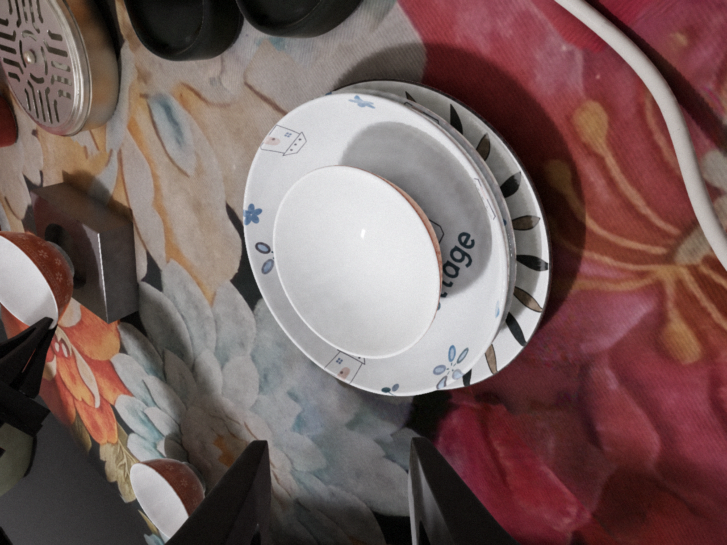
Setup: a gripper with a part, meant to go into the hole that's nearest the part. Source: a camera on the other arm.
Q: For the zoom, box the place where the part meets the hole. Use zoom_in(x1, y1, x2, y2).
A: zoom_in(0, 190, 140, 330)
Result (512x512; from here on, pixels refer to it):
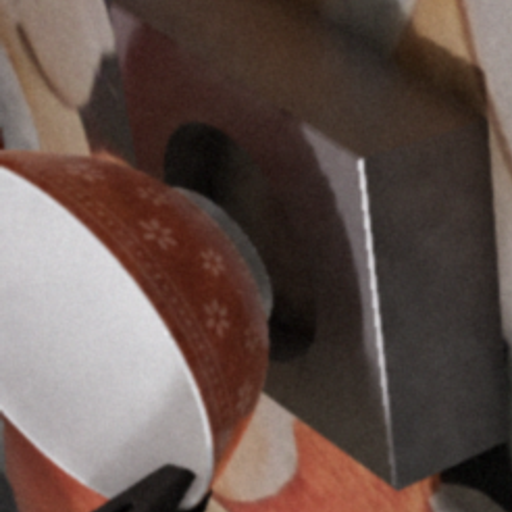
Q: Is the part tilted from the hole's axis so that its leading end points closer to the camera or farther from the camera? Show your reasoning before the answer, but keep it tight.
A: If it were straight, the part would be seen about 67° from end-on
It's seen about 63° from end-on
Its back end leans 67 - 63 = 4° closer to the camera, so its leading end points farther from the camera
=> farther
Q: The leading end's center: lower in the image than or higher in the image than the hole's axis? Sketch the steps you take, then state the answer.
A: Leading end at [213, 258], hole at [238, 245]
Gap along the axis ≈ 6.4 mm
Pushed straight in, it lands at [234, 251]
Its miss has a component of 4.7 px down in the image
Scale that way ≈ 3.55 px/mm
Offset = 4.7 / 3.55 = 1.3 mm
=> lower
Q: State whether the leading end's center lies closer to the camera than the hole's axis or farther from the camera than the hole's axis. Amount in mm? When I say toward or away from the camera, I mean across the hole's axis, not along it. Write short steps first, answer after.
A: Leading end at [213, 258], hole at [238, 245]
Gap along the axis ≈ 6.4 mm
Pushed straight in, it lands at [234, 251]
Its miss has a component of 6.0 px farther from the camera
Scale that way ≈ 1.52 px/mm
Offset = 6.0 / 1.52 = 3.9 mm
=> farther, 3.9 mm
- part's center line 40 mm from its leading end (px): [85, 326]
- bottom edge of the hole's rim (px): [292, 363]
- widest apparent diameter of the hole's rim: 262 px
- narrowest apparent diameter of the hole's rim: 112 px
